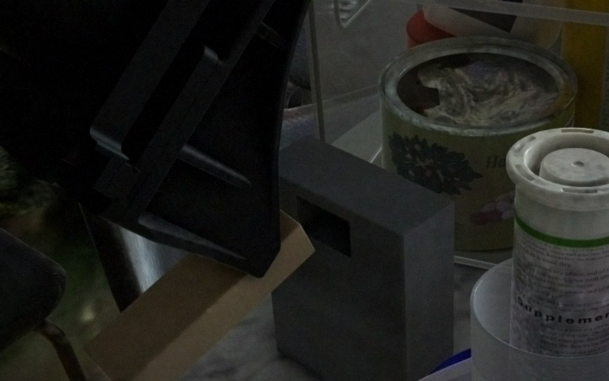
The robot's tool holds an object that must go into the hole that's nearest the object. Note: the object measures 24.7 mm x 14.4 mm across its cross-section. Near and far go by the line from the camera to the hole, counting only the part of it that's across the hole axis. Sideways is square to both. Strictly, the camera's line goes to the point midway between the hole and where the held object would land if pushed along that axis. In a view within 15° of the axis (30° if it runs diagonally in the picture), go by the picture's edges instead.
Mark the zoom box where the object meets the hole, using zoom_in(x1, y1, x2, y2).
zoom_in(60, 11, 430, 381)
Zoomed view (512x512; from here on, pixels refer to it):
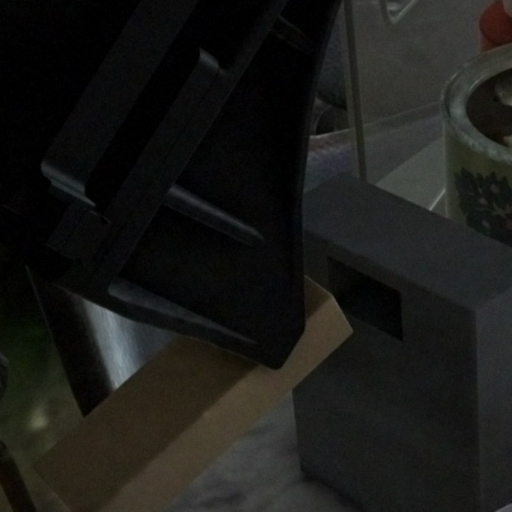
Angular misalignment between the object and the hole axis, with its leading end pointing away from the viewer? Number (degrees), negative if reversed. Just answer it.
-21
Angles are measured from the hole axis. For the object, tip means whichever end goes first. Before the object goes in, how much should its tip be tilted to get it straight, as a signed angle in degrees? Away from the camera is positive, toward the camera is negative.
+21°
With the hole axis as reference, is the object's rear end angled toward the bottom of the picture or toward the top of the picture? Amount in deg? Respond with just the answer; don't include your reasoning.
Down, 10°
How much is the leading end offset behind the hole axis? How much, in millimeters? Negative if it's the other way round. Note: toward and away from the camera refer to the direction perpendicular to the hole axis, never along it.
-13.3
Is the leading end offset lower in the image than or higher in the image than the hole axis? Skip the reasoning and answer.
Higher
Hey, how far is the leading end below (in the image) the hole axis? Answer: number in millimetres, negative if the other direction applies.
-8.4
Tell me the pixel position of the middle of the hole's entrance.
(364,298)
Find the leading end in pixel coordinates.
(312,290)
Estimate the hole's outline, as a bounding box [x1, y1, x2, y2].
[326, 254, 402, 342]
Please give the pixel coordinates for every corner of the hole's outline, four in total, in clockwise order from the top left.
(326,254), (400,292), (402,342), (330,303)
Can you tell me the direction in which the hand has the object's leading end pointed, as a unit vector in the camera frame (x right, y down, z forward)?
[0.72, -0.65, 0.24]
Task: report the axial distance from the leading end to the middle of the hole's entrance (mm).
20.4 mm
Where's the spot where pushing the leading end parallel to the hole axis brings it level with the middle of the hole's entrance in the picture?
(372,253)
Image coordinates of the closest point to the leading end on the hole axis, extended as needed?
(306,335)
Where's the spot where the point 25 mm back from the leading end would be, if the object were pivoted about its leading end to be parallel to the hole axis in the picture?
(233,339)
